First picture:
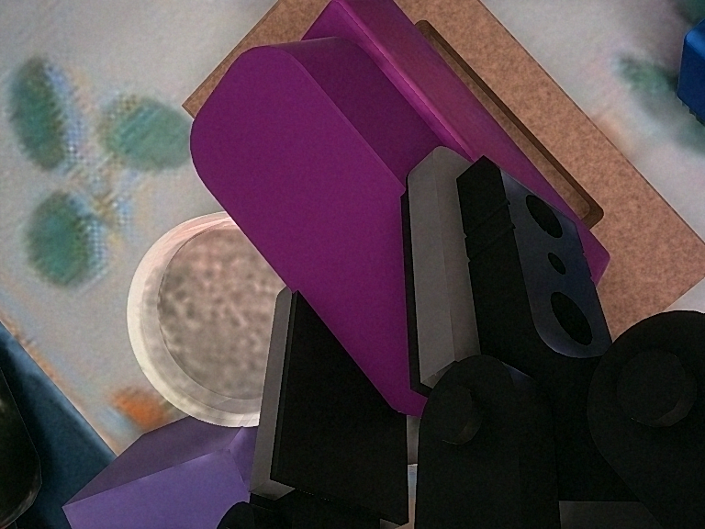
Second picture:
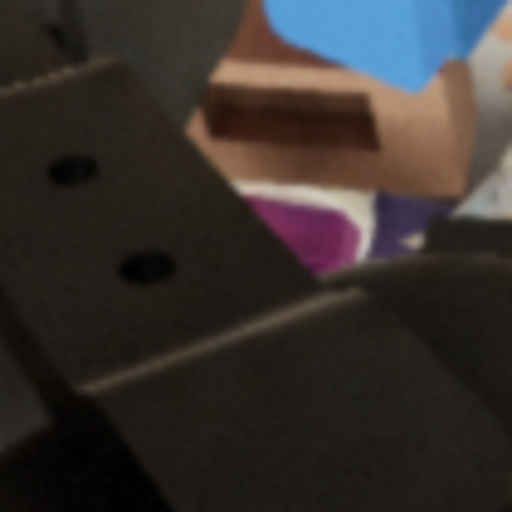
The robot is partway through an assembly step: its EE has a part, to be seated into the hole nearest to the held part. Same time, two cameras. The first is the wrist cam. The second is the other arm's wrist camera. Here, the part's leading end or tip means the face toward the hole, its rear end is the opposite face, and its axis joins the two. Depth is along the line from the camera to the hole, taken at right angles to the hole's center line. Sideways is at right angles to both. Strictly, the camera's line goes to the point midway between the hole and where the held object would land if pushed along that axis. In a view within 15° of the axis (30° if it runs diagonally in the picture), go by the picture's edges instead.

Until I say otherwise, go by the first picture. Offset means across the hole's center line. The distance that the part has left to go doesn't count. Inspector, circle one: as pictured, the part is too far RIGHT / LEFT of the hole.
Left

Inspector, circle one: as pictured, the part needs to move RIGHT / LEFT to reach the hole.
Right

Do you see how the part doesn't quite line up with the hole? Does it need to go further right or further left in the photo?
It needs to go further right.

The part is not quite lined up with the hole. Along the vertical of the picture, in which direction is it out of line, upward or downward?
Downward

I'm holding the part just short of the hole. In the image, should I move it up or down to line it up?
up

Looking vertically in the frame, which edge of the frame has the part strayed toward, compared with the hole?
The bottom edge

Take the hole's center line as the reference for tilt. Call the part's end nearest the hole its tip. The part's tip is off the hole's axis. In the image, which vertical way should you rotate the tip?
Down

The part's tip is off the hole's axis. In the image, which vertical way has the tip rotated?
Up

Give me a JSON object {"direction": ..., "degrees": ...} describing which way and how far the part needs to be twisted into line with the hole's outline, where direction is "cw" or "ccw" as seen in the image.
{"direction": "ccw", "degrees": 2}

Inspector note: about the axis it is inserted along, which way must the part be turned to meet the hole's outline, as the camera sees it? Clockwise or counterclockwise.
counterclockwise

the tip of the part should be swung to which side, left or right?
left
